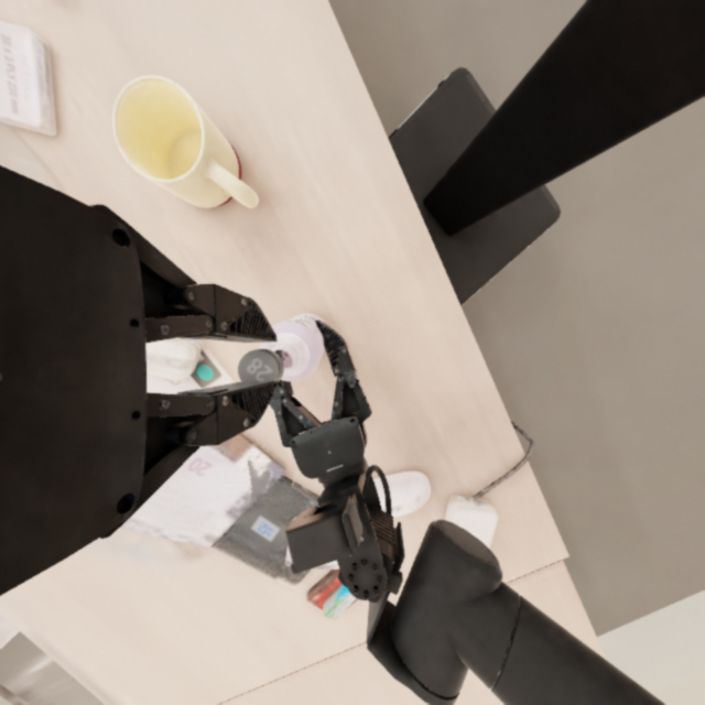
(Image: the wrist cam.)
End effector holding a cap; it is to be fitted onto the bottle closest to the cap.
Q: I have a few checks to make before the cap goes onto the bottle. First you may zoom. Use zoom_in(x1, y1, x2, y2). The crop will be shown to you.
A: zoom_in(200, 310, 320, 430)
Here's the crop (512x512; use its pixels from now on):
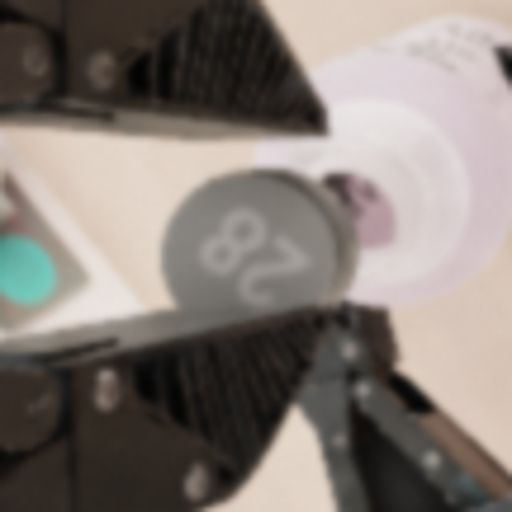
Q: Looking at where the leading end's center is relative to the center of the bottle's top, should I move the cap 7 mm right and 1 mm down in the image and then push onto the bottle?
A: Not yet. Tilt the cap's tail end 5 degrees left and 14 degrees down in the image, pivoting on its leading end. Then make that move, and guide it straight on.
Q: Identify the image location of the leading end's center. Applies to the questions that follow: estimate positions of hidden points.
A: (274, 252)
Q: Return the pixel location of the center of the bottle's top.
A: (344, 223)
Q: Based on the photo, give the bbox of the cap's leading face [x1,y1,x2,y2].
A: [186, 168, 360, 335]
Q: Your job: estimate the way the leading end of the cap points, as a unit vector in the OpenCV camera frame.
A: [-0.10, 0.02, 0.99]
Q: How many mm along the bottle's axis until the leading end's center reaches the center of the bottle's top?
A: Can't tell exactly at this size: about 12 to 36 mm. A closer look would help.
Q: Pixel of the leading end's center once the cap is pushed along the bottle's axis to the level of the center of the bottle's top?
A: (311, 219)
